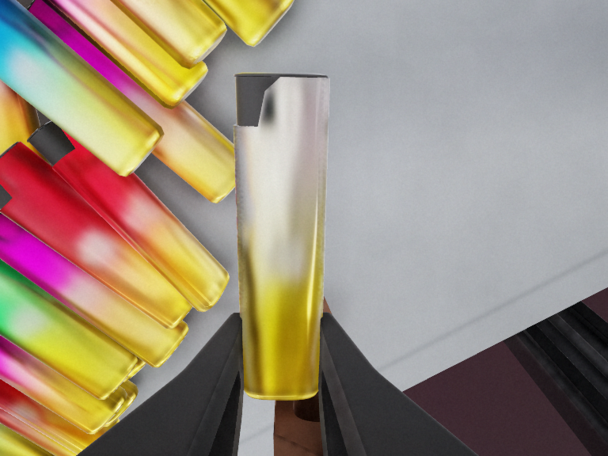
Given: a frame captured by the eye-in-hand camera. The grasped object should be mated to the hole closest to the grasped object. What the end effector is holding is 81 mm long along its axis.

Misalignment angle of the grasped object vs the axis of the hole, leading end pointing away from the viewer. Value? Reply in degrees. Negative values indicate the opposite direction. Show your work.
If it were straight, the grasped object would be seen about 48° from end-on
It's seen about 52° from end-on
Its tail end leans 52 - 48 = 4° away from the viewer, so its leading end points toward the viewer
=> -4
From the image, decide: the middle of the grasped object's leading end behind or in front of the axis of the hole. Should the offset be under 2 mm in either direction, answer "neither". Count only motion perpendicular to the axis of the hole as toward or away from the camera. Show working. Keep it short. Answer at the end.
Leading end at x=281, y=390, hole at x=334, y=405
Gap along the axis ≈ 5.5 mm
Pushed straight in, it lands at x=281, y=405
Its miss has a component of 1.9 px toward the viewer
Scale that way ≈ 2.7 px/mm
Offset = 1.9 / 2.7 = 0.7 mm
=> neither
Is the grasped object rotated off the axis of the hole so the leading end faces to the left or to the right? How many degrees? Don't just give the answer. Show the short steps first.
Leading end at x=281, y=390
50 mm back along its center line: x=281, y=211
If it were straight, that would be at x=279, y=216
The difference has a component of 0.8 px to the right
At about 4.3 px/mm, that's 0.8 / 4.3 = 0.2 mm
Its tail end leans asin(0.2 / 50) = 0° that way
=> 0 degrees
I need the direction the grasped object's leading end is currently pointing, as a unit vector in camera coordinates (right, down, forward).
[-0.01, 0.95, 0.30]
